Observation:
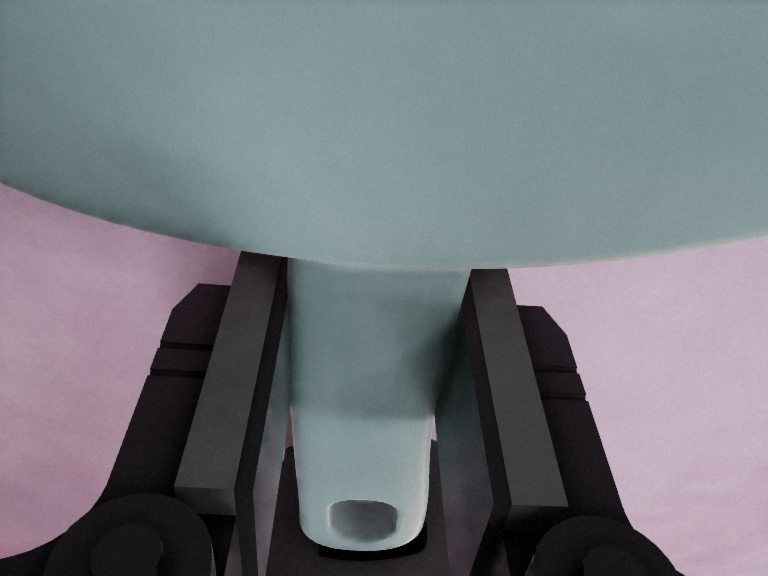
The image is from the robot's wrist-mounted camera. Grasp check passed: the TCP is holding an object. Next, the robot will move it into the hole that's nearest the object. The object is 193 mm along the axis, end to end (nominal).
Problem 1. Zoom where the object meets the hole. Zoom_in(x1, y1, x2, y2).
zoom_in(160, 176, 560, 576)
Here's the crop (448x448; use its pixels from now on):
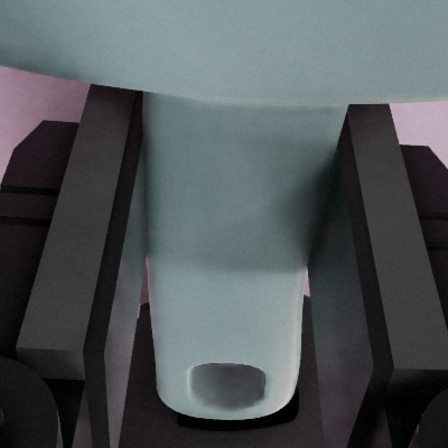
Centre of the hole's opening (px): (232, 403)
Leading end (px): (227, 399)
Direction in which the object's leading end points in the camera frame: [-0.02, 0.67, 0.74]
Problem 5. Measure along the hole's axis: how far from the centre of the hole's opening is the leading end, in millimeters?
Hard to tell from nearly end-on: about 0 to 13 mm. A look from the side would help.
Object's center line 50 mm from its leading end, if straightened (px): (203, 315)
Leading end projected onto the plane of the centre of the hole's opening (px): (229, 405)
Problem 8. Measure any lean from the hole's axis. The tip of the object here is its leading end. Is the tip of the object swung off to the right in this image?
No.
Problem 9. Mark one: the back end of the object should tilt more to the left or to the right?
left
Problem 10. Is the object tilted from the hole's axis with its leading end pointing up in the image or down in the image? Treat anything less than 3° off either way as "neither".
Down
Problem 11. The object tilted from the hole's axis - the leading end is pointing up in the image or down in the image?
Down
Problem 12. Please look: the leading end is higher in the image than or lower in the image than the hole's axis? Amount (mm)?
Lower, 0.5 mm
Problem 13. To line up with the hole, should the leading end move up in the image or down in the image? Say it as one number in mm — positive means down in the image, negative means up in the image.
-0.5
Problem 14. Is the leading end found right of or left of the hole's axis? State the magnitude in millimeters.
Left, 0.5 mm
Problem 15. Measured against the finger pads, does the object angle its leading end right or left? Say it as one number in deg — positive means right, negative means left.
4
